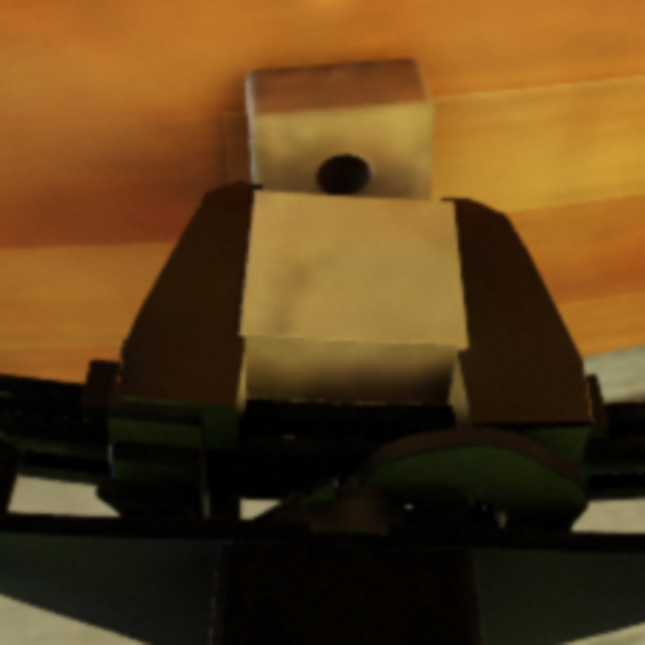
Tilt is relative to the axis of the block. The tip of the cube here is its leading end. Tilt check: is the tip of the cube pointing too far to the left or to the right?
right
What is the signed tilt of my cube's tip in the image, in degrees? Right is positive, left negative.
8°
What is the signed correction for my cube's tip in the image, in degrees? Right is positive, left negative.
-8°
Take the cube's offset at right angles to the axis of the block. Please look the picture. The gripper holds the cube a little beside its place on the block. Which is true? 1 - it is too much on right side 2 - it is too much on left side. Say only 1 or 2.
2
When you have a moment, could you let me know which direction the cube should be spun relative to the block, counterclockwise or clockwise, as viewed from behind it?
Counterclockwise
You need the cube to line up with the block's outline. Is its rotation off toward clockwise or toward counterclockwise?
It's off toward clockwise.
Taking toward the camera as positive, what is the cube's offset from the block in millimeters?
-2 mm
